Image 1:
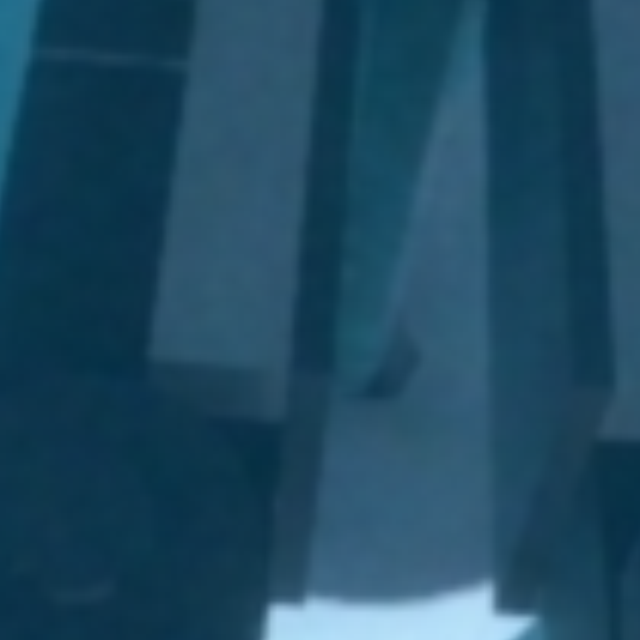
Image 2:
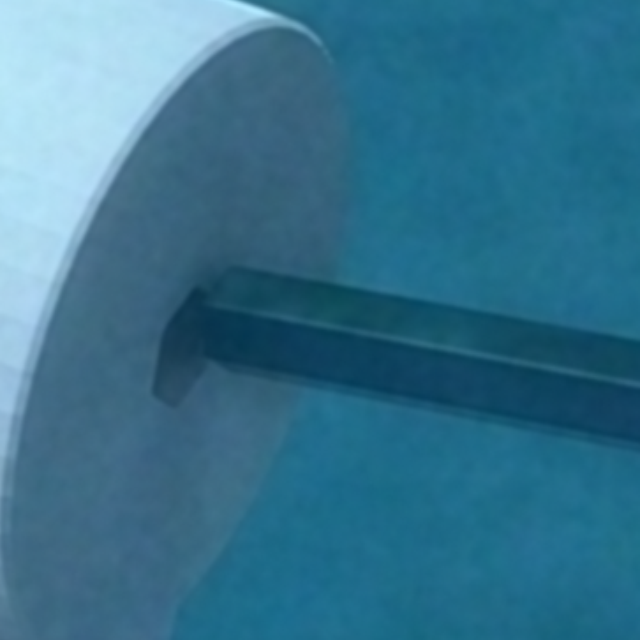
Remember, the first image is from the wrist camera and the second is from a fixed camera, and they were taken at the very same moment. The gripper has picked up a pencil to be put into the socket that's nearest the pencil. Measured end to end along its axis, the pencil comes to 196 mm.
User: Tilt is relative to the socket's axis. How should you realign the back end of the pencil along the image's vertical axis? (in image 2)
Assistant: Tilt it down

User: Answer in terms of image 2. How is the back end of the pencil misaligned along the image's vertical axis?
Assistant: Tilted up

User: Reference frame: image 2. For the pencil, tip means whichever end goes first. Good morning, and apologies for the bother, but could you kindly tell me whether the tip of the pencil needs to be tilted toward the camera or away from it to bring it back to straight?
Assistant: Toward

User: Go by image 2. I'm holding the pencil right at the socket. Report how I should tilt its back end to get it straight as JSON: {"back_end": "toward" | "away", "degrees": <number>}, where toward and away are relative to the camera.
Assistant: {"back_end": "away", "degrees": 10}

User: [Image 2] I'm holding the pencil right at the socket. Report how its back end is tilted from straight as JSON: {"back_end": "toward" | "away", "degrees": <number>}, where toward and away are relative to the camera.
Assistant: {"back_end": "toward", "degrees": 10}

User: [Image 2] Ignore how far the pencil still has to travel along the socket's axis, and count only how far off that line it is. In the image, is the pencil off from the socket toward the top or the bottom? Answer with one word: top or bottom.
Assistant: top
